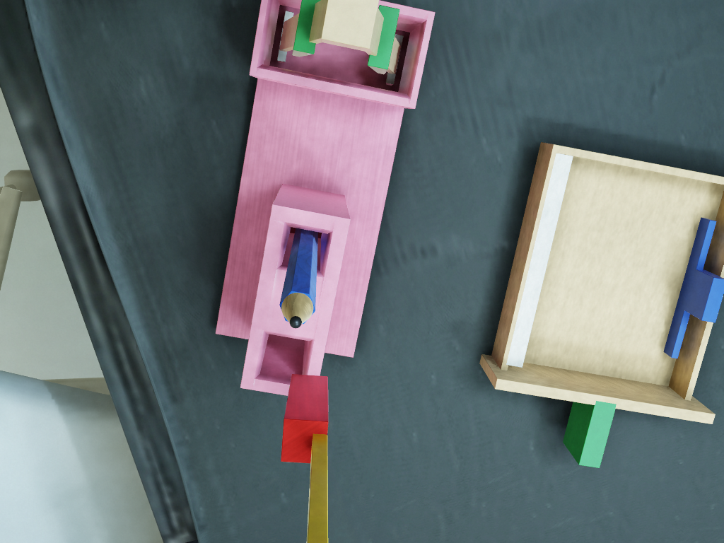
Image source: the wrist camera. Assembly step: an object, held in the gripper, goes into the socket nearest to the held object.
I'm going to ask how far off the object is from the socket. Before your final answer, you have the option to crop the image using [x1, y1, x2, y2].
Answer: [220, 290, 390, 460]
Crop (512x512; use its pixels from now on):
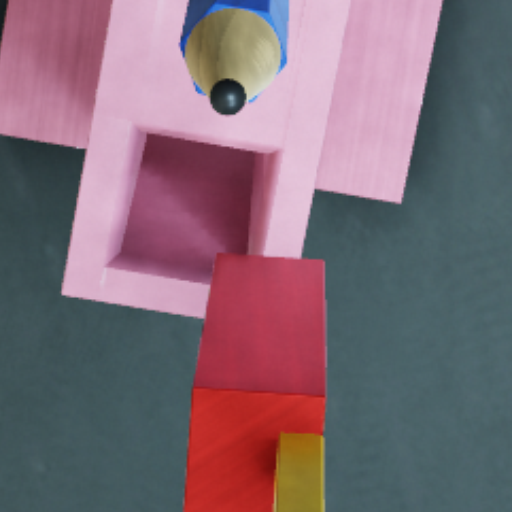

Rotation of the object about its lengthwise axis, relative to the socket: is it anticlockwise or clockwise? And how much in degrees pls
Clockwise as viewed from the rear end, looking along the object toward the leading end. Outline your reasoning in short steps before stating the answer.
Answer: Across its leading end, its midline runs from (211, 305) to (320, 312)
Matched to the socket, that would run from (212, 299) to (320, 318)
So it's rolled about 6° anticlockwise
Answer: 6° anticlockwise

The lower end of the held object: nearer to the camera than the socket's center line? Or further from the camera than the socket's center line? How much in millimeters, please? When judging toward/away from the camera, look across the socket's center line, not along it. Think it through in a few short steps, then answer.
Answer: Leading end at (266, 309), socket at (193, 207)
Gap along the axis ≈ 26.9 mm
Pushed straight in, it lands at (269, 242)
Its miss has a component of 28.4 px further from the camera
Scale that way ≈ 6.43 px/mm
Offset = 28.4 / 6.43 = 4.4 mm
Answer: 4.4 mm further

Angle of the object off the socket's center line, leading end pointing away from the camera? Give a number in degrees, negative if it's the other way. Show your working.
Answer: Leading end at (266, 309)
50 mm back along its center line: (256, 427)
If it were straight, that would be at (258, 466)
The difference has a component of 37.9 px nearer to the camera
At about 8.03 px/mm, that's 37.9 / 8.03 = 4.7 mm
Its rear end leans asin(4.7 / 50) = 5° that way, so its leading end points further from the camera
Answer: 5

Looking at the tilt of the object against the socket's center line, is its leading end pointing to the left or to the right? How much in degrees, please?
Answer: 1° right

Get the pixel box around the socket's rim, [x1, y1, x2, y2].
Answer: [107, 124, 280, 288]

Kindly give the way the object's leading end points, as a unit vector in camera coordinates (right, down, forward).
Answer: [-0.05, -0.12, 0.99]
